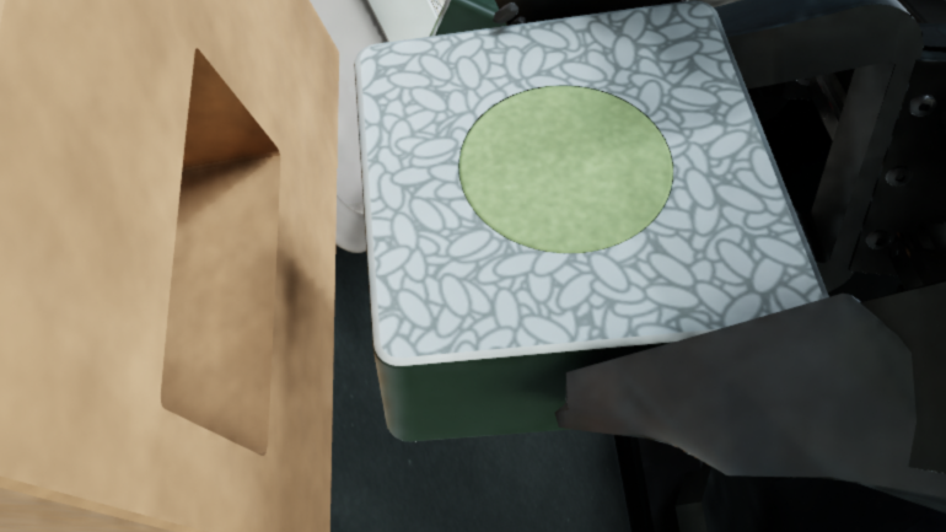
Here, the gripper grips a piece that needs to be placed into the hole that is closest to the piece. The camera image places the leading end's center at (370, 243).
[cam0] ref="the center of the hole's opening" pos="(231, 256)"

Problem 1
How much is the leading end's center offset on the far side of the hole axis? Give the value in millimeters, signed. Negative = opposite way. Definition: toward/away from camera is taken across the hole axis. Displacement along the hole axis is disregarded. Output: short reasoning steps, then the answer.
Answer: Leading end at (370, 243), hole at (231, 256)
Gap along the axis ≈ 16.8 mm
Pushed straight in, it lands at (225, 263)
Its miss has a component of 7.1 px to the near side
Scale that way ≈ 3.83 px/mm
Offset = 7.1 / 3.83 = 1.9 mm
So: -1.9
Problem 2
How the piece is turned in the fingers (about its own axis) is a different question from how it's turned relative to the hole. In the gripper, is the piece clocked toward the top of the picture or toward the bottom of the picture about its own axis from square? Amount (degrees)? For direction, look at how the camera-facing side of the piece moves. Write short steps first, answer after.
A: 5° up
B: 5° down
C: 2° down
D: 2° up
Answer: Across its leading end, its midline runs from (360, 108) to (381, 409)
Square in the fingers, that would run from (359, 99) to (382, 414)
So it's rolled about 5° toward the top of the picture
So: A
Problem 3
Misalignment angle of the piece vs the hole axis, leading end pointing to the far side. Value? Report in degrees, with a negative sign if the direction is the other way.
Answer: -14
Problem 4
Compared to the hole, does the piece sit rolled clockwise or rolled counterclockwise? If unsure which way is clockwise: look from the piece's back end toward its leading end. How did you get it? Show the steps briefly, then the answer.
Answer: Across its leading end, its midline runs from (360, 108) to (381, 409)
Matched to the hole, that would run from (359, 98) to (382, 415)
So it's rolled about 6° clockwise
So: clockwise
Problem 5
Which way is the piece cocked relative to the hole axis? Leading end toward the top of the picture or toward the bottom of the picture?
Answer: up
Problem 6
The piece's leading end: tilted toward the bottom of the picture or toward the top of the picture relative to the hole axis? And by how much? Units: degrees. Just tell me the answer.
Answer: up, 2°
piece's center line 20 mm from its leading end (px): (567, 225)
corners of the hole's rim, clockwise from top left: (194, 43), (281, 152), (267, 458), (158, 406)
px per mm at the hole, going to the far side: 3.8
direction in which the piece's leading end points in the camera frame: [-0.99, 0.09, 0.13]
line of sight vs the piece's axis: 88°
